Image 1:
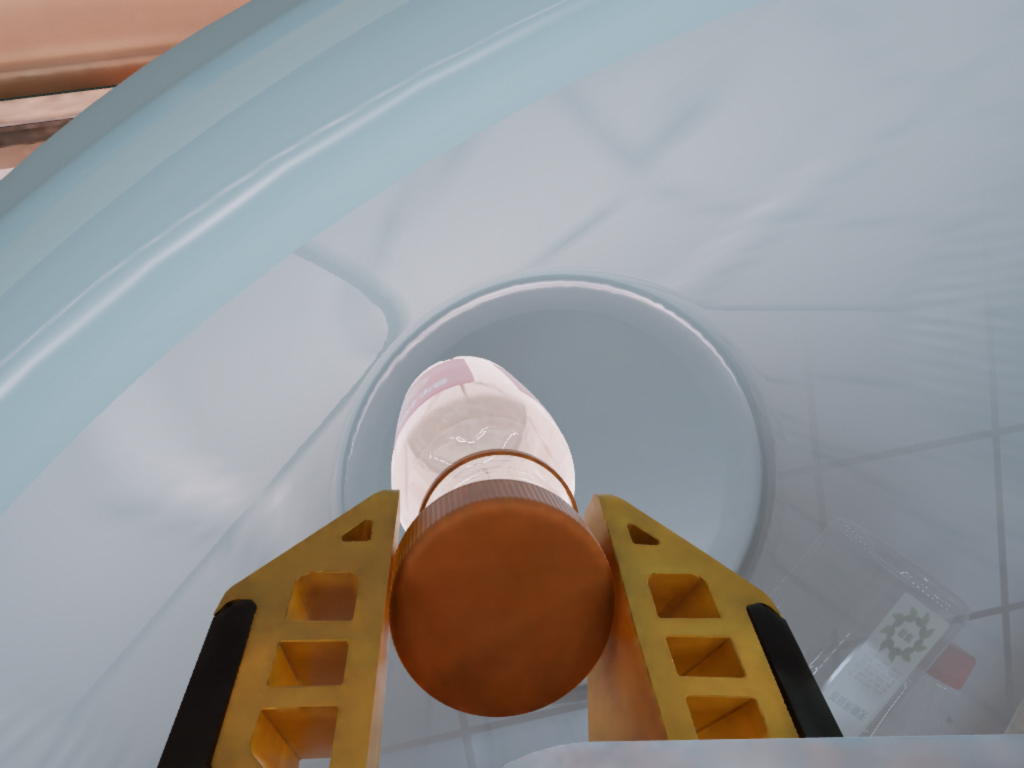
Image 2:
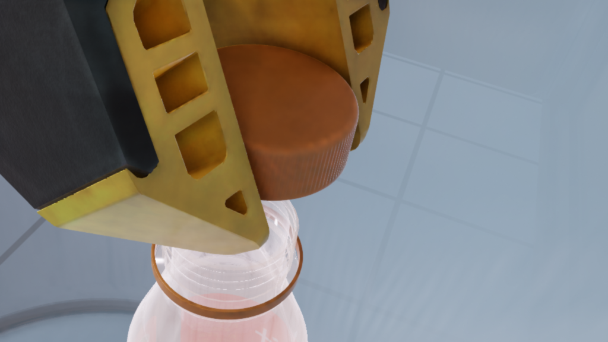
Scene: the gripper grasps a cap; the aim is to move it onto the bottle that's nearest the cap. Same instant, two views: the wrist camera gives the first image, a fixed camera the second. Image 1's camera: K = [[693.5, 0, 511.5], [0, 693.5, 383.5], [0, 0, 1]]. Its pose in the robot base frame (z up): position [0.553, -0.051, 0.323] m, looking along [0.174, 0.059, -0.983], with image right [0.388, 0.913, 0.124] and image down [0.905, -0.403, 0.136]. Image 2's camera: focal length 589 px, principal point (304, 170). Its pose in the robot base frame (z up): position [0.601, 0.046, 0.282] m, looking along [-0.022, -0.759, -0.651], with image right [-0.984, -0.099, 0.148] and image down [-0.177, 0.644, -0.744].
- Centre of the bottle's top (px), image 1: (505, 550)
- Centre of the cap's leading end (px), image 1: (497, 581)
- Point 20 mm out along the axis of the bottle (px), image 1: (516, 587)
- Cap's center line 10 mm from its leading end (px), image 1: (503, 603)
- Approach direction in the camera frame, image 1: [-0.12, -0.14, 0.98]
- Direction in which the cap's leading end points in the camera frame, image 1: [-0.13, -0.11, 0.99]
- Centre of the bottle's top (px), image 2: (231, 216)
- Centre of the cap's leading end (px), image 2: (262, 138)
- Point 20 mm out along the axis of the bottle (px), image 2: (237, 156)
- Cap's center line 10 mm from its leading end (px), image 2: (267, 103)
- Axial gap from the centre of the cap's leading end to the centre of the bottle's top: 25 mm
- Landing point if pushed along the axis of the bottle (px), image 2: (252, 212)
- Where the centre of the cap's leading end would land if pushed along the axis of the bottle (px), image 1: (486, 536)

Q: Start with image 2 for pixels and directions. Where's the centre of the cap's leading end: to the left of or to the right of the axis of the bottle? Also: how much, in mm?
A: 5 mm right

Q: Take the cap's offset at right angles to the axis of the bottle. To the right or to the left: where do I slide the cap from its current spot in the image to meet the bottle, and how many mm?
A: To the left, 5 mm

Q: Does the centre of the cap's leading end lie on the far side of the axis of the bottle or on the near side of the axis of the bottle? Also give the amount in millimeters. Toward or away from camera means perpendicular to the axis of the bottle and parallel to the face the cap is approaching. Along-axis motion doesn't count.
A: 2 mm to the far side

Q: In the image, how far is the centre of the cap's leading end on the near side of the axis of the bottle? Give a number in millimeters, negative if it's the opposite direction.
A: -2

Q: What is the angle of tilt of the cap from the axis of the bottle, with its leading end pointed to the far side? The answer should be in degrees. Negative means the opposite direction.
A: +1
